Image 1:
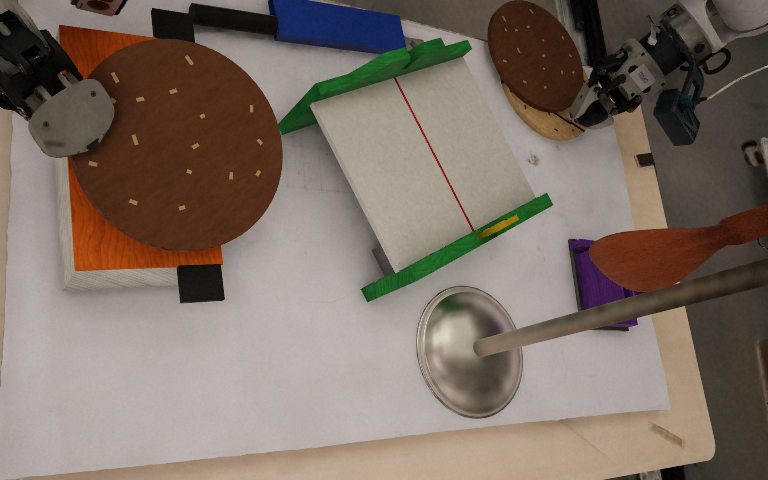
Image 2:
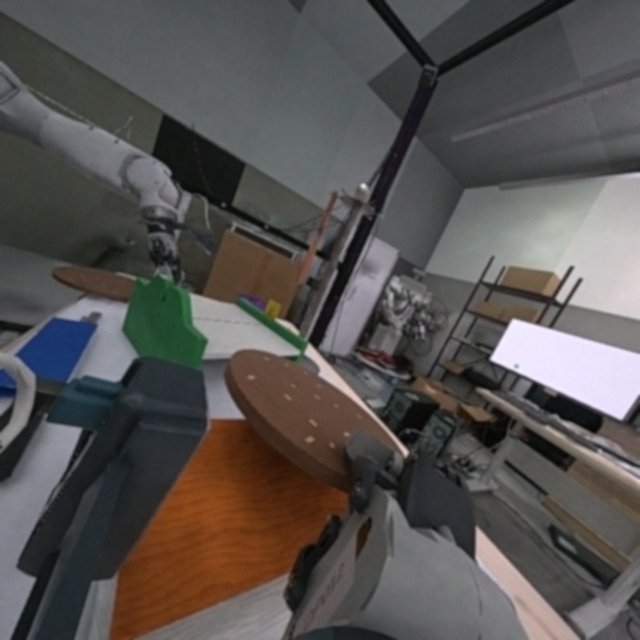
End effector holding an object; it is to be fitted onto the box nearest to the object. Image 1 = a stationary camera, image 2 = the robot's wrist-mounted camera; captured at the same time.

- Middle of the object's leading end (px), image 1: [181, 146]
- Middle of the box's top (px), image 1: [142, 145]
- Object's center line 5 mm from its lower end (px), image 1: [183, 145]
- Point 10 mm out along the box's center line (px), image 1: [145, 141]
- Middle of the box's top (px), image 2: [295, 468]
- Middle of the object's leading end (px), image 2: [315, 411]
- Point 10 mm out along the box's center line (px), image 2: [299, 458]
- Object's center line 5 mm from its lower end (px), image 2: [318, 406]
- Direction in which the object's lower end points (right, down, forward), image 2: [-0.53, 0.85, 0.02]
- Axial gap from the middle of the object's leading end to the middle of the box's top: 37.2 mm
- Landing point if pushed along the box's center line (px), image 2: [299, 446]
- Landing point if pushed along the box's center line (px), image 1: [169, 163]
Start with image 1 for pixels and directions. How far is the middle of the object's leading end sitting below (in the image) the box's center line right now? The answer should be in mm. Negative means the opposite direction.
10.5
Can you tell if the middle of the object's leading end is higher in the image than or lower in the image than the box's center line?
Lower
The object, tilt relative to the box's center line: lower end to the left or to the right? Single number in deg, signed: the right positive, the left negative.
-4
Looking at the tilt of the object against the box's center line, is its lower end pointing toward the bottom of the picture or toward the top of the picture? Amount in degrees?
Up, 11°
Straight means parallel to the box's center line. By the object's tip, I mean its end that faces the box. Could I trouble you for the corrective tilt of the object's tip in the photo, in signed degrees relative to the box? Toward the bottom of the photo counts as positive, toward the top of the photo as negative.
+11°
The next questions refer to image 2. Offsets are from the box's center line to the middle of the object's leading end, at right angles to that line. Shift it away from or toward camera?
Toward
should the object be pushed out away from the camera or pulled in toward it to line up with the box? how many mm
pulled in toward the camera, 25.9 mm
